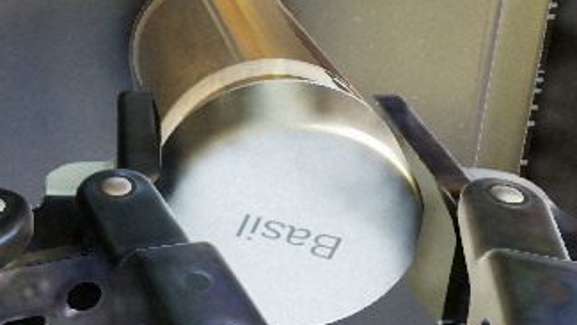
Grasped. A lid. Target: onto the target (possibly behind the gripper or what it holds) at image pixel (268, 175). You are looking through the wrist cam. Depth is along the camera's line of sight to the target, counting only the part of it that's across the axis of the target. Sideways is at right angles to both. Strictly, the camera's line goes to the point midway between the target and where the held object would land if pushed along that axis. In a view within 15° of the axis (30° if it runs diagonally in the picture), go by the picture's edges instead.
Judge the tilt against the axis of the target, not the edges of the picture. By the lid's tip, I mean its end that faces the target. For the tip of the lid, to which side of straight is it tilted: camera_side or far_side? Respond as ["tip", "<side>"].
["tip", "camera_side"]

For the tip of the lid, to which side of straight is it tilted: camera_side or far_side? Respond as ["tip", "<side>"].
["tip", "camera_side"]

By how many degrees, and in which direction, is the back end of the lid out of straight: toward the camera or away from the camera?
8°, away from the camera

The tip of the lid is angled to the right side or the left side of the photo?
It is angled to the right side.

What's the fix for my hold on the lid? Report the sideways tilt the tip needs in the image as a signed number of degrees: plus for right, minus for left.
-6°
